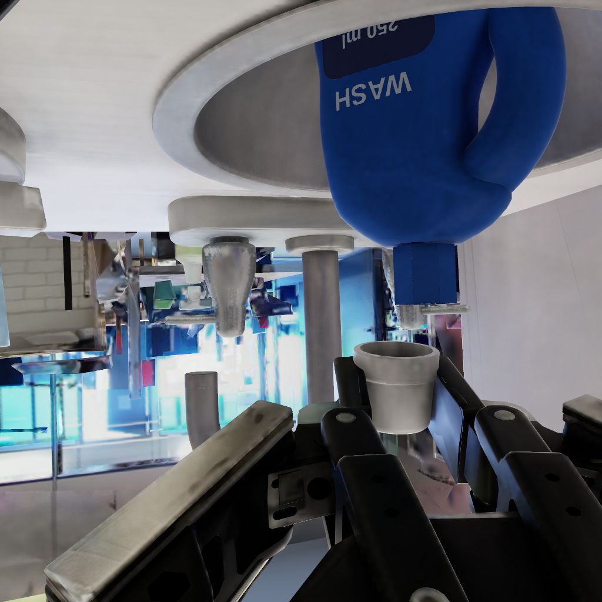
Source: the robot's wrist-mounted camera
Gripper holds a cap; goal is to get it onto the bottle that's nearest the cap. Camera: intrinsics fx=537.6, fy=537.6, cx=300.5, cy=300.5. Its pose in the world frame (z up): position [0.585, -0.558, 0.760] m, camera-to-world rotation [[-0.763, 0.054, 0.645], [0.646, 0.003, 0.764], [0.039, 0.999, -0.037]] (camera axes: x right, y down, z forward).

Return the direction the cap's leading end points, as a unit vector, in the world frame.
[-0.14, -0.09, -0.99]
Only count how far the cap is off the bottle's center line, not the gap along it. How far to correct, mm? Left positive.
-9.4 mm
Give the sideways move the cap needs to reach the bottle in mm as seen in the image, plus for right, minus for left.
+9.4 mm
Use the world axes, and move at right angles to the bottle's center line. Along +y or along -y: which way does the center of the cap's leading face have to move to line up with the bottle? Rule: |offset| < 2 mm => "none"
+y
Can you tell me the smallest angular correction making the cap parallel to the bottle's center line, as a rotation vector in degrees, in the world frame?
[5, -8, 0]
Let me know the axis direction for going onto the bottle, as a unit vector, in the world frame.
[0.00, 0.00, -1.00]
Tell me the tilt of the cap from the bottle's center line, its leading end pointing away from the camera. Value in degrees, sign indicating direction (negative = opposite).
-8.5
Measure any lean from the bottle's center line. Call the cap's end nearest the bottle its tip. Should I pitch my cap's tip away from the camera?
Yes.
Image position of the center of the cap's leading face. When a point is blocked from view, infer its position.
(396, 348)
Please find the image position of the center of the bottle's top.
(425, 304)
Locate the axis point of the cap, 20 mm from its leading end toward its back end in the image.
(394, 413)
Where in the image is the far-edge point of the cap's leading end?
(397, 340)
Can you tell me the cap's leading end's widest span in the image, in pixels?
86 px
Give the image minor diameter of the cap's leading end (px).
18 px
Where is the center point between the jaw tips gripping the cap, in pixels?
(389, 382)
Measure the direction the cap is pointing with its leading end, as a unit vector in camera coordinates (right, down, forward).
[0.01, -0.99, -0.12]
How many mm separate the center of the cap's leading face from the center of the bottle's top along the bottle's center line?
13.1 mm
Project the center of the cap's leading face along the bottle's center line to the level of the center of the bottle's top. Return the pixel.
(393, 305)
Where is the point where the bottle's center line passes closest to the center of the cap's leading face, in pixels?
(427, 345)
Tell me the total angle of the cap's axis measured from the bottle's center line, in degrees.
9.7°
